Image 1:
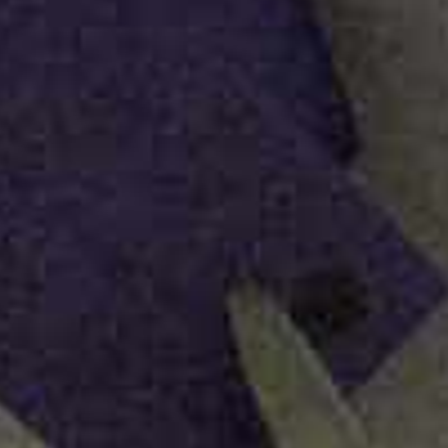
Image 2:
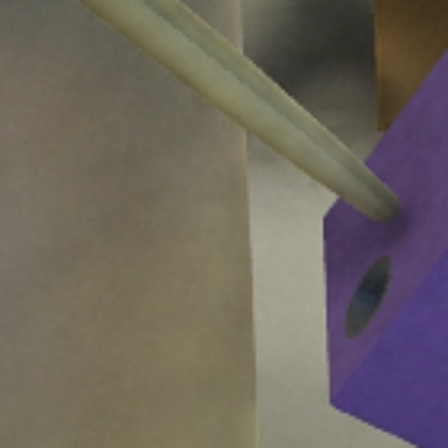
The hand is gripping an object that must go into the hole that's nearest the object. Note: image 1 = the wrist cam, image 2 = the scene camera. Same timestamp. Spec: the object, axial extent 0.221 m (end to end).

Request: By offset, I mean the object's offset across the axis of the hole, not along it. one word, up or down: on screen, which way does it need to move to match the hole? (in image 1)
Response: down

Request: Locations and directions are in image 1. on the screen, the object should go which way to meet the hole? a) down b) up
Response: a

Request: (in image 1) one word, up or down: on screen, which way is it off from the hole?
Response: up

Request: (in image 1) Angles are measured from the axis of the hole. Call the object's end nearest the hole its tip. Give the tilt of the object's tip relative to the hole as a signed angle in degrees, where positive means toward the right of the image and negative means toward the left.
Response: +10°

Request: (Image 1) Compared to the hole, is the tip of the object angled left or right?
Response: Right.

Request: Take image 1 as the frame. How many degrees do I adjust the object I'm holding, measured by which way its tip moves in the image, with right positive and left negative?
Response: -10°

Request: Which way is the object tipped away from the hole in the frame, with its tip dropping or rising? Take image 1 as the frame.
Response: dropping

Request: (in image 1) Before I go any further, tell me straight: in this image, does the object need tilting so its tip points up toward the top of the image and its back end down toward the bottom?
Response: Yes

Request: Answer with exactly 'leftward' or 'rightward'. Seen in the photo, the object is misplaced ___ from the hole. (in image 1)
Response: leftward
